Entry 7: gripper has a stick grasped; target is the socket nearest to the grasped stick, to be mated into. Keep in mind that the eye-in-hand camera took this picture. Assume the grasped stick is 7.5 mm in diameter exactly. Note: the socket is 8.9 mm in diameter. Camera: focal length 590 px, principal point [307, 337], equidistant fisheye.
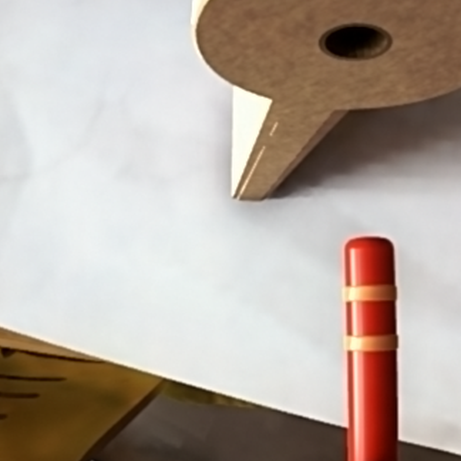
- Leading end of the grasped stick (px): [368, 238]
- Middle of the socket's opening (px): [355, 43]
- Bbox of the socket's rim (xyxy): [324, 26, 386, 58]
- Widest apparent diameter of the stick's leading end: 51 px
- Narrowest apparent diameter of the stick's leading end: 7 px
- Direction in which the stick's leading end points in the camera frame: [-0.03, -1.00, -0.04]
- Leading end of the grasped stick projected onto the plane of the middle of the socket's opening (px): [360, 64]
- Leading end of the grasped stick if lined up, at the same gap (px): [364, 227]
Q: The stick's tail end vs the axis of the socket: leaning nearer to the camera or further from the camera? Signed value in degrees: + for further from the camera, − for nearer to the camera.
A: 6
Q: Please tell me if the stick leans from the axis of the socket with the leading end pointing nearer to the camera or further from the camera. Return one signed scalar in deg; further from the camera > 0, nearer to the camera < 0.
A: -6
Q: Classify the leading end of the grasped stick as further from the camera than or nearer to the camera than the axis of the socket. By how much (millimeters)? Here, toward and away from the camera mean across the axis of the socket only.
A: 6.5 mm further
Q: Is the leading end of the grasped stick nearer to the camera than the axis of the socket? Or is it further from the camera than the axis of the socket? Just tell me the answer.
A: Further
